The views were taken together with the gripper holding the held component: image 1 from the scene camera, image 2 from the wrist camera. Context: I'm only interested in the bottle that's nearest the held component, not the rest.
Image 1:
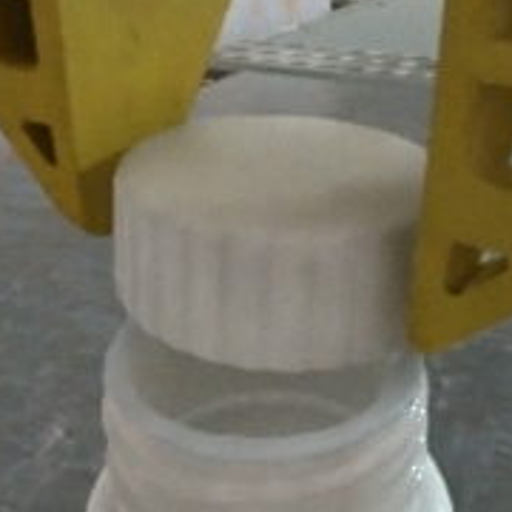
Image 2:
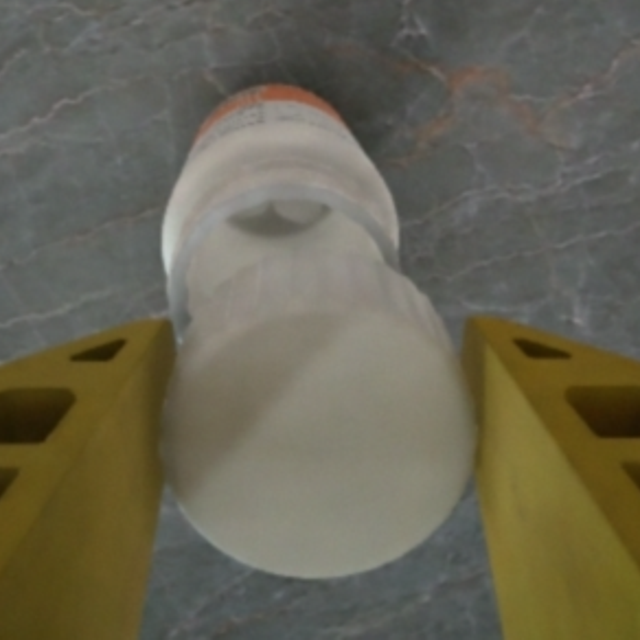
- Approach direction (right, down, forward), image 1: [0.02, 0.97, 0.24]
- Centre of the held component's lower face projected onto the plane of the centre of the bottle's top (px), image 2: (314, 367)
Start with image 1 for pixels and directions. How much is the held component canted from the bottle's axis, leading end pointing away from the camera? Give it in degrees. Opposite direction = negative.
1
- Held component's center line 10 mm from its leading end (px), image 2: (318, 421)
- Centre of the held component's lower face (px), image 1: (281, 271)
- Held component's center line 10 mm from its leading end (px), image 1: (283, 199)
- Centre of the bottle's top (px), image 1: (263, 344)
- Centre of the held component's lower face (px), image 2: (315, 377)
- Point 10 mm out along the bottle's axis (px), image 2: (290, 332)
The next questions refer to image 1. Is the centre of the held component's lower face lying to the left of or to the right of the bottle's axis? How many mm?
2.3 mm right
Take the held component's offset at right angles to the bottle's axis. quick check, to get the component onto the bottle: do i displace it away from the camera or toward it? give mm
toward the camera, 12.2 mm
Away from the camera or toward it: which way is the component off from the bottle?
away
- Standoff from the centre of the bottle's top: 2.7 mm
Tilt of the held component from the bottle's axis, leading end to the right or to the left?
Left
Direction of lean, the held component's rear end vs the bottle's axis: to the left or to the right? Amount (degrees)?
3° right
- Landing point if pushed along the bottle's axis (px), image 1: (281, 290)
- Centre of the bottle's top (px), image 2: (287, 297)
